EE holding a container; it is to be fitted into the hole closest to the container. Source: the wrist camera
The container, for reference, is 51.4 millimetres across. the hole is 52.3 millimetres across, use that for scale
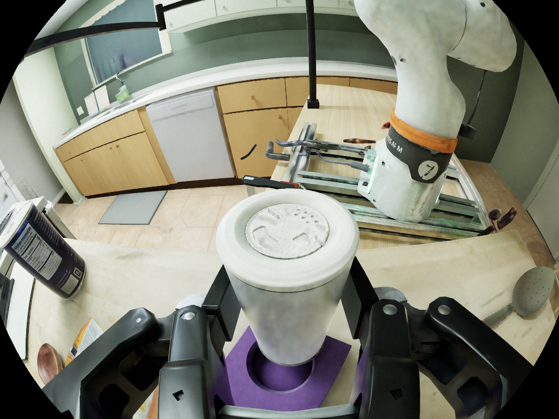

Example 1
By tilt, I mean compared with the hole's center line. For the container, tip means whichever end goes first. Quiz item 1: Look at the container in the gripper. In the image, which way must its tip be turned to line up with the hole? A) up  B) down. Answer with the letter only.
A

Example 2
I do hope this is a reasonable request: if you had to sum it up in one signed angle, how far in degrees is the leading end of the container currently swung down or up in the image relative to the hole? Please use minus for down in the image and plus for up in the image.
-10°

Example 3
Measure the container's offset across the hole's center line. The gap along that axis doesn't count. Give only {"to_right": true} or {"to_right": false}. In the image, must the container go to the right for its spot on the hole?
{"to_right": false}

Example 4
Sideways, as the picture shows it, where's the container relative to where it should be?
Too far right
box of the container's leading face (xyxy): [256, 305, 324, 366]
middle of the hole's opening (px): (280, 362)

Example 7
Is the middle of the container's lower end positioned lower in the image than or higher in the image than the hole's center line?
higher

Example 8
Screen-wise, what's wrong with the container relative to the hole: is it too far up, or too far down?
It's too far up on the screen.

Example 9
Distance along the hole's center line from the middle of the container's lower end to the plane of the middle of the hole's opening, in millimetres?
Hard to tell when looking along the axis: roughly 7 to 25 mm. A side view would help.
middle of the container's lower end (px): (290, 334)
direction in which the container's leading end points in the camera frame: [0.05, 0.81, 0.58]
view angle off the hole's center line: 4 degrees
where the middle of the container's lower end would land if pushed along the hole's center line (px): (291, 336)
